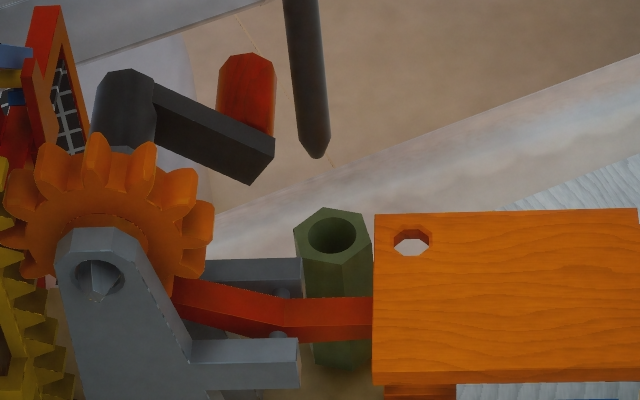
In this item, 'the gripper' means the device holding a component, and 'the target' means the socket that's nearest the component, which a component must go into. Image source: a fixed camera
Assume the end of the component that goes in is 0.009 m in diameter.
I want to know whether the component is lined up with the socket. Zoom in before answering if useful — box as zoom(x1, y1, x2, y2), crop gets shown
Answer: zoom(210, 60, 490, 340)
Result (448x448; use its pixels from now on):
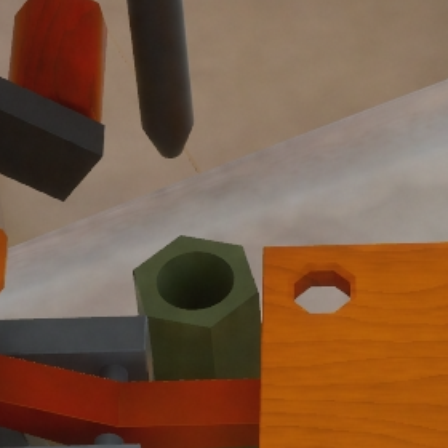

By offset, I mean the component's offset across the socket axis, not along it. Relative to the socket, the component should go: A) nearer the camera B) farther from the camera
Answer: A

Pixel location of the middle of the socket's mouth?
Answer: [195, 280]

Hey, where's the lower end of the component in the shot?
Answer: [171, 150]

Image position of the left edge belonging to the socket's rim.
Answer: [156, 284]

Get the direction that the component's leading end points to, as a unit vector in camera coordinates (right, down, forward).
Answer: [0.07, 0.69, 0.72]

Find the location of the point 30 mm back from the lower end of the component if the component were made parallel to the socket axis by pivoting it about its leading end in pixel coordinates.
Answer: [156, 20]

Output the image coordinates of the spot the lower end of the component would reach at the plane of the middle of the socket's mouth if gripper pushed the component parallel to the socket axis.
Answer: [183, 263]

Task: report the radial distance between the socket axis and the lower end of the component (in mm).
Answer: 4.6 mm

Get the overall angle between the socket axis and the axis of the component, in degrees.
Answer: 0 degrees
